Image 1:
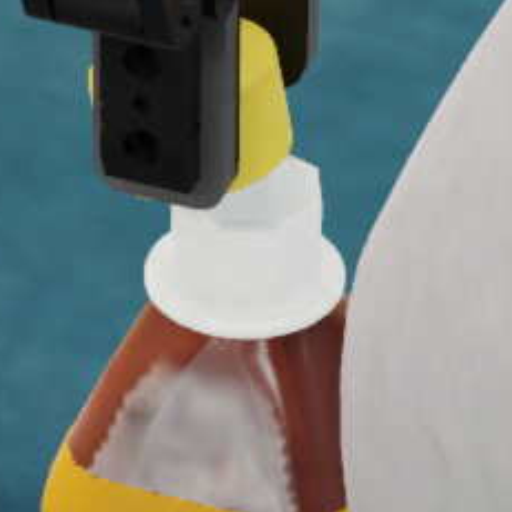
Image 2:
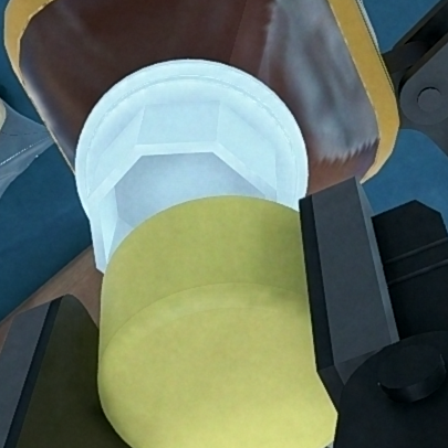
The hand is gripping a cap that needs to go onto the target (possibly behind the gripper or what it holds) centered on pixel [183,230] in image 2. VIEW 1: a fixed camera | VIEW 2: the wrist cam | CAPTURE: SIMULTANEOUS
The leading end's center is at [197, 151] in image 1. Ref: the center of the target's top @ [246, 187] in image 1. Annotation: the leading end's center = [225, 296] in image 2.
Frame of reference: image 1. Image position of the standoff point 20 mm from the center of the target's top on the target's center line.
[247, 85]
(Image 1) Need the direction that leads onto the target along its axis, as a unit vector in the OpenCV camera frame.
[0.00, 0.81, 0.58]
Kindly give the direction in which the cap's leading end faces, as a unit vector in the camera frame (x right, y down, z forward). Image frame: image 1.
[0.16, 0.84, 0.51]
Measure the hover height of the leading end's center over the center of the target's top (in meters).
0.0070
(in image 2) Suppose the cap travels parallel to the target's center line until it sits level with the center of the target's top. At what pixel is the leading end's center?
[226, 269]
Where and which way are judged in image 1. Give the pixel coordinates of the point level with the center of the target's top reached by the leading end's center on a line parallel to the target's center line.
[197, 186]
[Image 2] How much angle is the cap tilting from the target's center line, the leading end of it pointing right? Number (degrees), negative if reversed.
-4
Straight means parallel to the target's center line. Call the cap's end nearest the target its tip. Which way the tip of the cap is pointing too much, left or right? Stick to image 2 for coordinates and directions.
It points too much to the left.
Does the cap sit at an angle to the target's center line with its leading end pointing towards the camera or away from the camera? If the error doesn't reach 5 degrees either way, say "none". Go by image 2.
Towards
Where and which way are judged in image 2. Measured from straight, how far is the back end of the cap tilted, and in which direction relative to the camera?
10°, away from the camera
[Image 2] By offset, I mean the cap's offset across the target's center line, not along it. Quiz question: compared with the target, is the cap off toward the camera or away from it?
Away from it
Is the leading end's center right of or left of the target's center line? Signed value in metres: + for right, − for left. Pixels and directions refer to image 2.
0.0059
